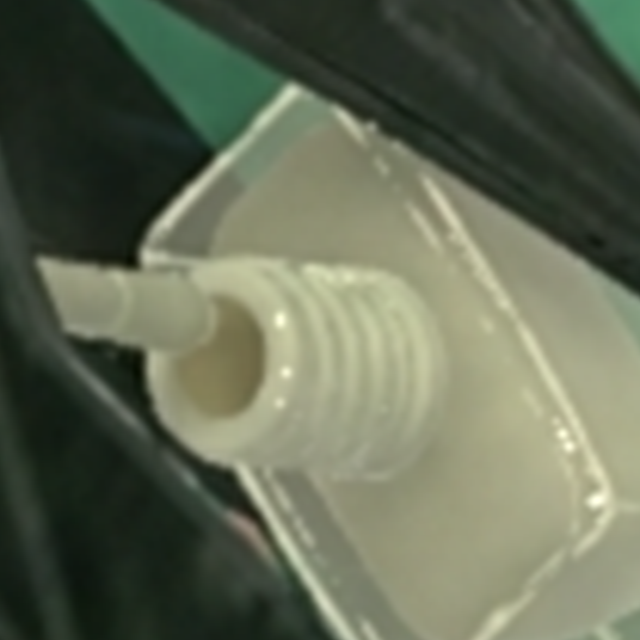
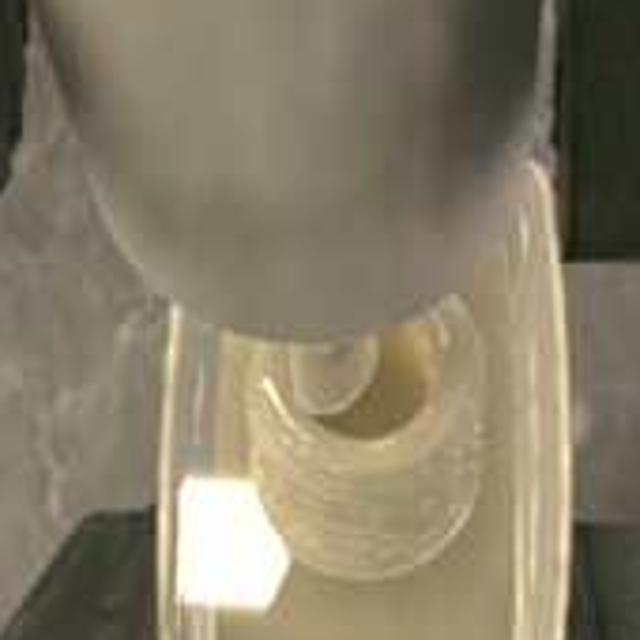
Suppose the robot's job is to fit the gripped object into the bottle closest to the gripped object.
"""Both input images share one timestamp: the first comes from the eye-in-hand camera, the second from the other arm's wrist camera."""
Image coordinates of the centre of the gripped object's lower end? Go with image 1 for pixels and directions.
(203, 319)
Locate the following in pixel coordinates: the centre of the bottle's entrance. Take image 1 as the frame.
(217, 356)
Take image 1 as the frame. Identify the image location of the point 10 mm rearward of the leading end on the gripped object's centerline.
(100, 302)
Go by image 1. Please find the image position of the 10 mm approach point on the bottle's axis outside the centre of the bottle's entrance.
(111, 339)
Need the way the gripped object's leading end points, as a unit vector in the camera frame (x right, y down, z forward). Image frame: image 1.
[0.57, 0.23, 0.79]
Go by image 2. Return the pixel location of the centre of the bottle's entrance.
(364, 366)
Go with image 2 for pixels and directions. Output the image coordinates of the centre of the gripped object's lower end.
(337, 389)
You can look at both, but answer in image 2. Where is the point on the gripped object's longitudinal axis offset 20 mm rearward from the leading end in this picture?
(317, 217)
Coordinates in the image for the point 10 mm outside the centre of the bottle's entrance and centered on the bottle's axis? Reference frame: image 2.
(360, 293)
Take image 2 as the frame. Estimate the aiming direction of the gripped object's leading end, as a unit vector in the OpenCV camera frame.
[0.01, 0.26, 0.97]
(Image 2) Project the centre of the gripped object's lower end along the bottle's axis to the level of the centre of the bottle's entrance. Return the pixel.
(338, 398)
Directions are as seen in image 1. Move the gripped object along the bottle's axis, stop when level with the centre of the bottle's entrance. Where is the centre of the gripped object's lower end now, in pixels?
(218, 321)
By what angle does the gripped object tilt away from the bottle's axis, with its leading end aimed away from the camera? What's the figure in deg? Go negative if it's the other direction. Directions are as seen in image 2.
-1
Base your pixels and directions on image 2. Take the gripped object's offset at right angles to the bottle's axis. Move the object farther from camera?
Yes
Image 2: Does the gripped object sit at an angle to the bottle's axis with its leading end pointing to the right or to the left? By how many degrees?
0 degrees
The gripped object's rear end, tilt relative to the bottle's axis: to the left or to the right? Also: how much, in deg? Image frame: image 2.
0 degrees
